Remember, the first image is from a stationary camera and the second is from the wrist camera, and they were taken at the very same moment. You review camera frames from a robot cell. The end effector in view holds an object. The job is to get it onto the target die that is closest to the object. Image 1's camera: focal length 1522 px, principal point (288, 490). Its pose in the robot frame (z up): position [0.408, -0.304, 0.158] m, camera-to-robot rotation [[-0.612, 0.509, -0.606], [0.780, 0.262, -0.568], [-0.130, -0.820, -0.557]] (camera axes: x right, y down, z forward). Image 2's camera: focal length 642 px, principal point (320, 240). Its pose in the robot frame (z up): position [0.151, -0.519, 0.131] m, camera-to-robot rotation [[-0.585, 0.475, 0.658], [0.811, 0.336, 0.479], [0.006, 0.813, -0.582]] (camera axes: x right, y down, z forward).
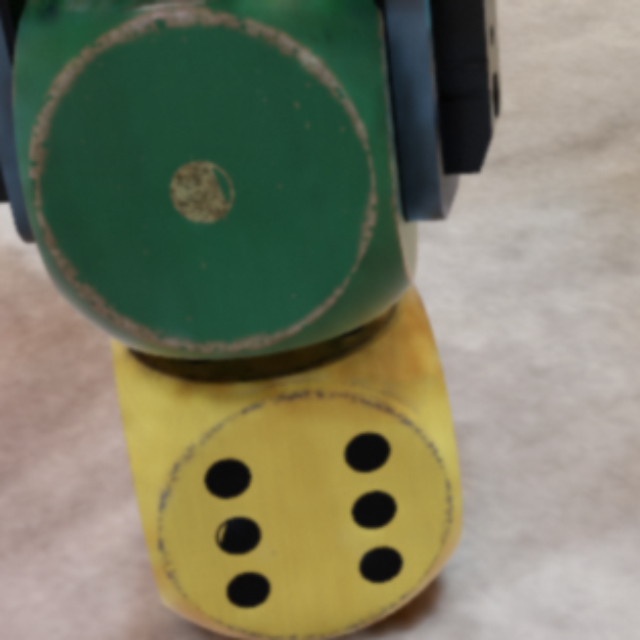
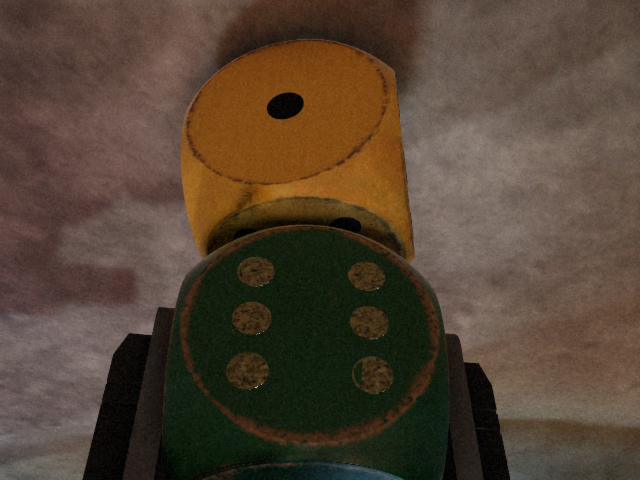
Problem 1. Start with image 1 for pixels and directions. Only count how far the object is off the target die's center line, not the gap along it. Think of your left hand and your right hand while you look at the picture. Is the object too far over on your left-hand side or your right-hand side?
It's too far over on the left-hand side.
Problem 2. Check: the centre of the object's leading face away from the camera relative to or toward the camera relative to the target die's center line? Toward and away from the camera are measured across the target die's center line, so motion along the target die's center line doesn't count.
toward
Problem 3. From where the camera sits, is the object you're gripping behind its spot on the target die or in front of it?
In front
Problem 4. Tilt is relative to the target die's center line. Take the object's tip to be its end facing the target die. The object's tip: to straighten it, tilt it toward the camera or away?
Away, by 5°.
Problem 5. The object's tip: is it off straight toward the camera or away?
Toward, by 5°.
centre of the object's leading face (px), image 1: (255, 297)
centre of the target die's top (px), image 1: (263, 307)
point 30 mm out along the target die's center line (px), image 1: (234, 124)
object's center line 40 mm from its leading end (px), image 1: (214, 29)
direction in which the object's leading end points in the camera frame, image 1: [0.13, 0.87, 0.48]
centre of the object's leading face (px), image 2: (305, 290)
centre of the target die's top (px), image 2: (306, 259)
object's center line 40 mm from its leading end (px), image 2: (302, 459)
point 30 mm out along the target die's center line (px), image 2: (305, 383)
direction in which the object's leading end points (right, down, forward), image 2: [0.00, -0.75, 0.66]
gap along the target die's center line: 4.8 mm
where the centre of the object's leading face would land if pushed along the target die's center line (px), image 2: (305, 272)
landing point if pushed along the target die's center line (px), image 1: (259, 325)
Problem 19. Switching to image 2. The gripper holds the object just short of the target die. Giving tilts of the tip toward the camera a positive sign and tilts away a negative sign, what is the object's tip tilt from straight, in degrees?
-5°
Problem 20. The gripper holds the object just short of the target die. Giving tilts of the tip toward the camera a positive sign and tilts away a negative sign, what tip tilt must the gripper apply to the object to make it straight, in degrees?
+5°
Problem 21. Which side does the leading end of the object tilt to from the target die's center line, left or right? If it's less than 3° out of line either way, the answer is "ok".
ok
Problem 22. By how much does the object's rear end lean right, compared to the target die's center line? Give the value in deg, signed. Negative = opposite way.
0
